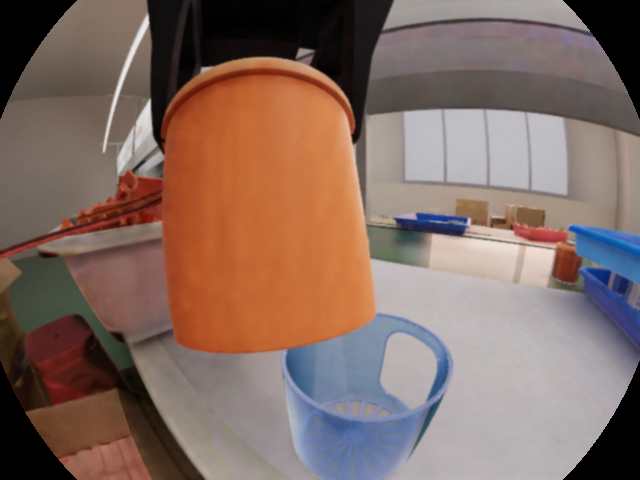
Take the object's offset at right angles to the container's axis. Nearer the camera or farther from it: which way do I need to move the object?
Farther from it.

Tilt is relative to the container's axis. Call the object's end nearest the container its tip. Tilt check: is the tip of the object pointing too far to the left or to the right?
right

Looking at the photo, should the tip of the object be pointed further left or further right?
It should be pointed further left.

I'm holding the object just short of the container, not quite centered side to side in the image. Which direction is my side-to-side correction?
Rightward.

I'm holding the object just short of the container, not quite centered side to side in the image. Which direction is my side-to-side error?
Leftward.

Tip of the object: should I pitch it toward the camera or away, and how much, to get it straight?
Away, 21°
